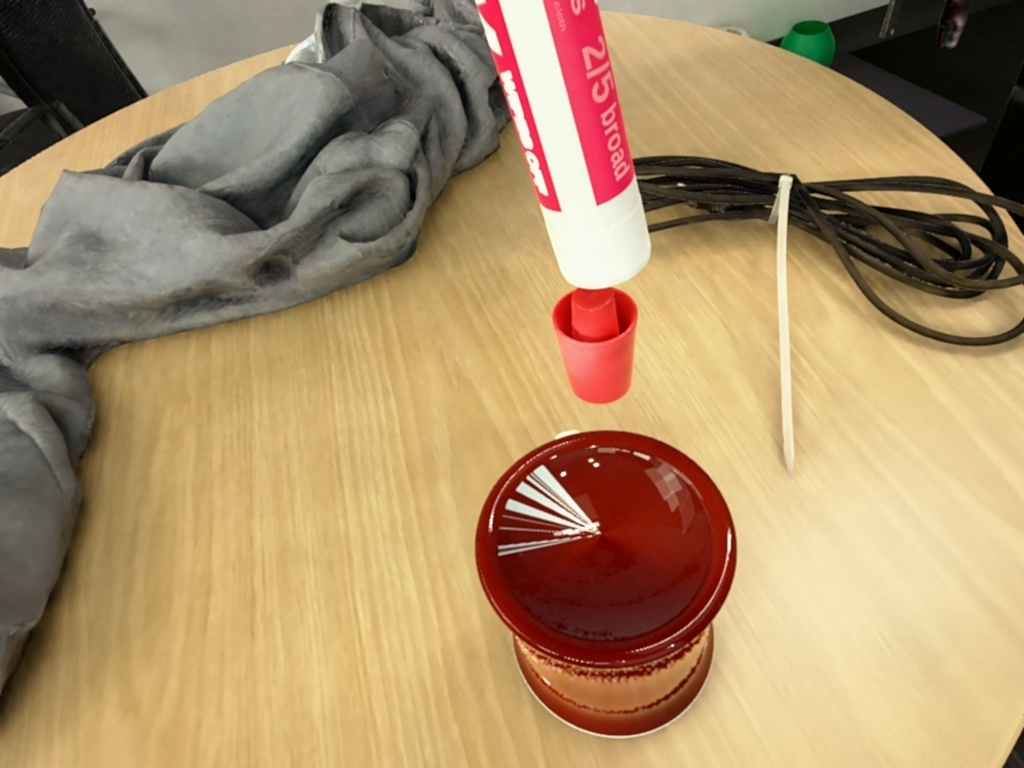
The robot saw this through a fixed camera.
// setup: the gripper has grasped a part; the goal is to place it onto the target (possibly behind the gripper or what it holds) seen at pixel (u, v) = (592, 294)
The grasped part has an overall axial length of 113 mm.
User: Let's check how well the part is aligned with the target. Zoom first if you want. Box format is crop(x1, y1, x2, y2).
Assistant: crop(490, 90, 750, 350)
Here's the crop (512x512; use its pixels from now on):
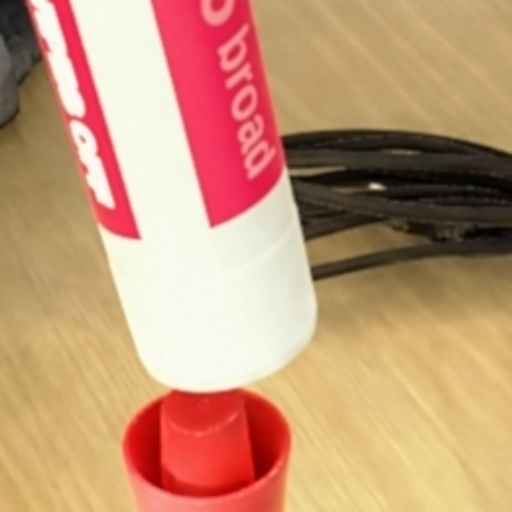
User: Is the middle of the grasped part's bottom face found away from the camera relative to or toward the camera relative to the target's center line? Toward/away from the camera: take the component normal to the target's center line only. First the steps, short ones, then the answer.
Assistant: Bottom at (228, 336), target at (202, 403)
Gap along the axis ≈ 10.1 mm
Pushed straight on, it lands at (232, 409)
Its miss has a component of 8.7 px toward the camera
Scale that way ≈ 6.4 px/mm
Offset = 8.7 / 6.4 = 1.4 mm
Final answer: Toward
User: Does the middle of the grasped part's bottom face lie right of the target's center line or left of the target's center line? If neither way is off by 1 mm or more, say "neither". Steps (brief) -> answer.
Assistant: Bottom at (228, 336), target at (202, 403)
Gap along the axis ≈ 10.1 mm
Pushed straight on, it lands at (232, 409)
Its miss has a component of 29.2 px right
Scale that way ≈ 9.4 px/mm
Offset = 29.2 / 9.4 = 3.1 mm
Final answer: Right
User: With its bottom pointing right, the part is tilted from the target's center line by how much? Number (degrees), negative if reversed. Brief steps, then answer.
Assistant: Bottom at (228, 336)
30 mm back along its center line: (153, 56)
If it were straight, that would be at (214, 59)
The difference has a component of 61.0 px left
At about 11.87 px/mm, that's 61.0 / 11.87 = 5.1 mm
Its tail end leans asin(5.1 / 30) = 10° that way, so its bottom points right
Final answer: 10
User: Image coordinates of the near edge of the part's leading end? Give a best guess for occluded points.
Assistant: (231, 391)
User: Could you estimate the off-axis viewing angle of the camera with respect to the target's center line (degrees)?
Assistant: 47°
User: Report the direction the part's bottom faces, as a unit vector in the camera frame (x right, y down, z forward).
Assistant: [0.31, 0.68, 0.66]
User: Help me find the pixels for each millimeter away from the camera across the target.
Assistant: 6.4
